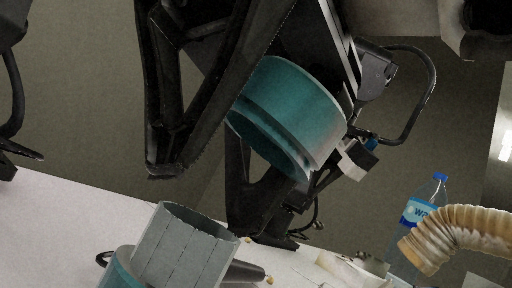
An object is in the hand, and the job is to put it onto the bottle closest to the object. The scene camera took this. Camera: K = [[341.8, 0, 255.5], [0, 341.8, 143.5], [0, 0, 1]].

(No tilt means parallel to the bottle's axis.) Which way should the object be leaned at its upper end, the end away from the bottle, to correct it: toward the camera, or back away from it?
Toward the camera
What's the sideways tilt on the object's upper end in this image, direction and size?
Right, 15°
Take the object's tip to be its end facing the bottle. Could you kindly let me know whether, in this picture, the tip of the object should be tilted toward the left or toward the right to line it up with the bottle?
The tip should be tilted toward the right.
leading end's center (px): [259, 143]
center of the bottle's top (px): [200, 221]
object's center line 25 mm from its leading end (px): [305, 93]
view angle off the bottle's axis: 80°
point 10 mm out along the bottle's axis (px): [214, 194]
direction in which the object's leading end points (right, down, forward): [-0.66, 0.72, -0.20]
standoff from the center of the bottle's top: 33 mm
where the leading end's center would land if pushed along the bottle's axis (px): [215, 229]
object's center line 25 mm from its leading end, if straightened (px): [291, 80]
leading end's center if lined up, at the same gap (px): [244, 136]
